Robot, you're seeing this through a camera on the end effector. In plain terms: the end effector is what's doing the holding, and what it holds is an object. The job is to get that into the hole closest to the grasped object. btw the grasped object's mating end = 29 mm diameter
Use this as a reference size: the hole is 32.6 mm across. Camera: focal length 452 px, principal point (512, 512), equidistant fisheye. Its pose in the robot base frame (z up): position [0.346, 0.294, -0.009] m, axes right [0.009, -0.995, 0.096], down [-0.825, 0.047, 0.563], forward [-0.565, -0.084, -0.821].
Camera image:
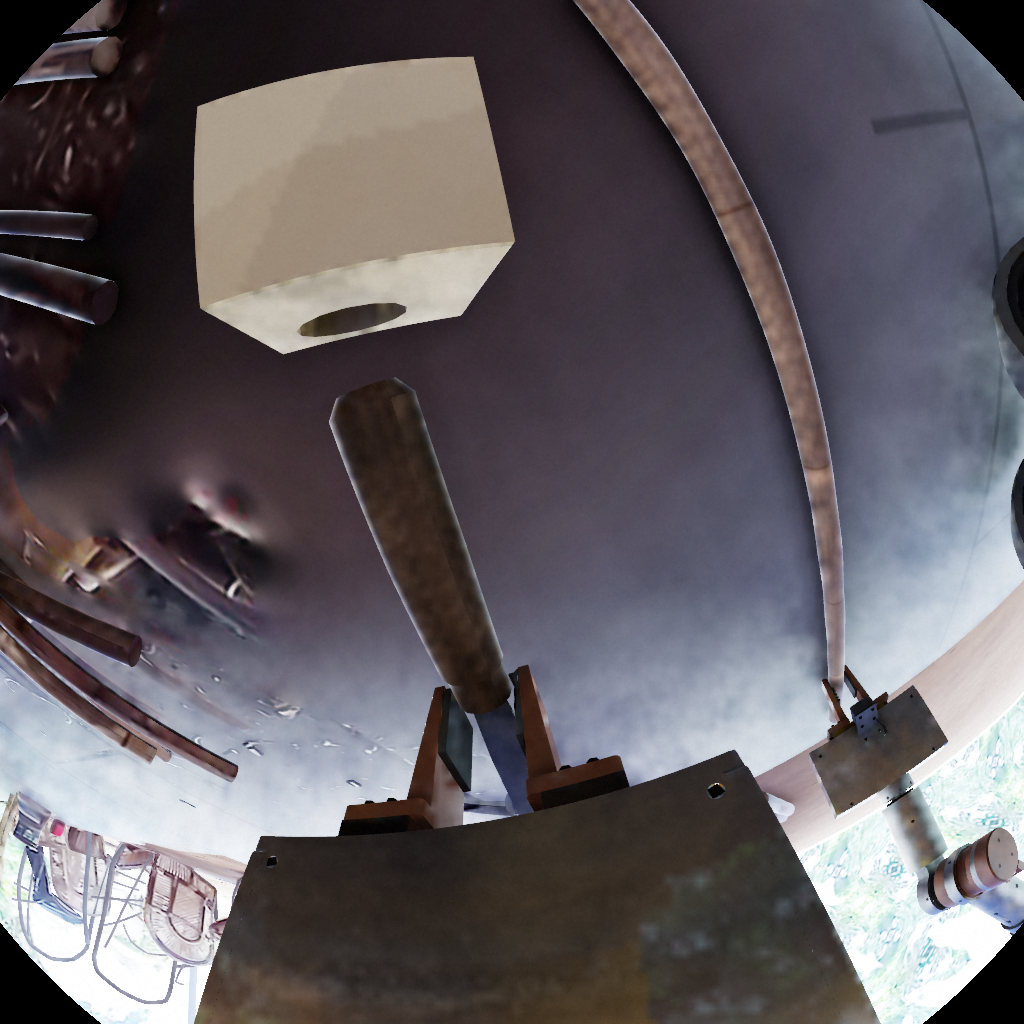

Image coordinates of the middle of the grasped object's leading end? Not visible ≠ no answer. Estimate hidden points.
(366, 388)
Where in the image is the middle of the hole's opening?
(352, 320)
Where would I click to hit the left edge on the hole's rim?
(297, 333)
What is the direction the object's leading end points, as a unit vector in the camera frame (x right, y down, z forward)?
[-0.29, -0.91, -0.28]
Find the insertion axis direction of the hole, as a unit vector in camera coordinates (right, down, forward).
[-0.18, -0.95, -0.26]
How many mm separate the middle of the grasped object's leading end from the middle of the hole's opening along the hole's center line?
19.5 mm
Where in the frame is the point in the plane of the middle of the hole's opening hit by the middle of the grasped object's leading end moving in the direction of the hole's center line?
(355, 328)
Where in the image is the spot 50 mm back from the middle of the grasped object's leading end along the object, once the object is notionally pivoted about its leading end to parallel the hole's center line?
(400, 539)
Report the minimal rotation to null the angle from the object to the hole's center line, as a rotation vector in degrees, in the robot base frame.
[-3, 1, -6]
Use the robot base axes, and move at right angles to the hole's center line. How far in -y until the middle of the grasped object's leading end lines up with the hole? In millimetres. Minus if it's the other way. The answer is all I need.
+2.2
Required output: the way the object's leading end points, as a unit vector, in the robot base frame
[0.91, 0.27, -0.31]
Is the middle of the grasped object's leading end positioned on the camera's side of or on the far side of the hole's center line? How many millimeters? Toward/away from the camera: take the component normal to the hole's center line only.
Far side, 12.5 mm
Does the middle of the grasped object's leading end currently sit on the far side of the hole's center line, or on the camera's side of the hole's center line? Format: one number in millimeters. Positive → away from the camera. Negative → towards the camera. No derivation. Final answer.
+12.5
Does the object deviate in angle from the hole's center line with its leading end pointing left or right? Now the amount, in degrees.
Left, 7°
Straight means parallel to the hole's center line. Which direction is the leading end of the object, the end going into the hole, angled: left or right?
left
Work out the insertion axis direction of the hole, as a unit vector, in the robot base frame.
[0.93, 0.15, -0.34]
